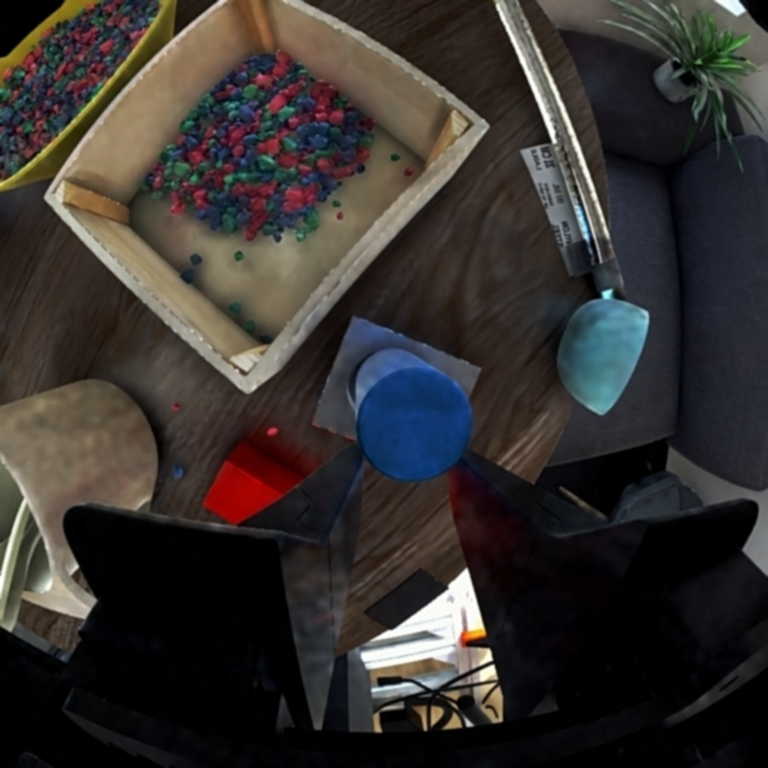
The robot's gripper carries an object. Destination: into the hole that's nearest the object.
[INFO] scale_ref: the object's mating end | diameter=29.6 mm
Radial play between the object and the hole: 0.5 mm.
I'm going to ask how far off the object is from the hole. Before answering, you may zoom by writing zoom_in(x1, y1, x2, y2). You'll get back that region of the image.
zoom_in(320, 280, 510, 470)
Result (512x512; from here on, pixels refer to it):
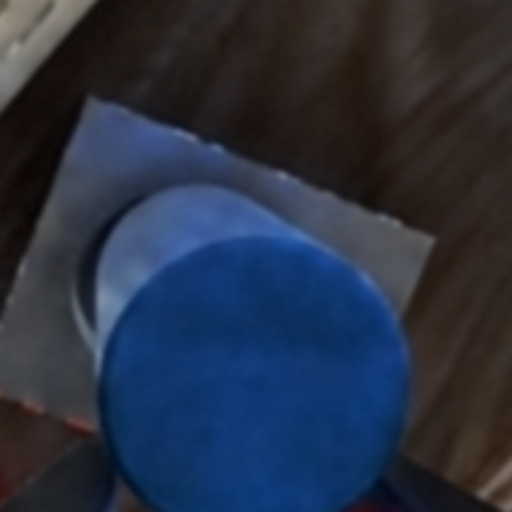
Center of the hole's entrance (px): (174, 293)
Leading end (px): (196, 284)
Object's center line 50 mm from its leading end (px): (245, 368)
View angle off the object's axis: 11 degrees
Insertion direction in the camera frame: [-0.08, -0.17, 0.98]
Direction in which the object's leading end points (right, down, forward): [-0.07, -0.16, 0.98]
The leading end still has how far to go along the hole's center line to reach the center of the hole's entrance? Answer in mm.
Can't tell exactly from nearly end-on: probably 0 to 17 mm. A look from the side would help.
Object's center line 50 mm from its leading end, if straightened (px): (247, 373)
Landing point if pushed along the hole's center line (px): (194, 281)
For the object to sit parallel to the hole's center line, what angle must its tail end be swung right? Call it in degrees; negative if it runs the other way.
0
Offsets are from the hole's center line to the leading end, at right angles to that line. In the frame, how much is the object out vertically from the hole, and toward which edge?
1.9 mm, toward the top edge
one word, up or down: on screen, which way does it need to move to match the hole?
down
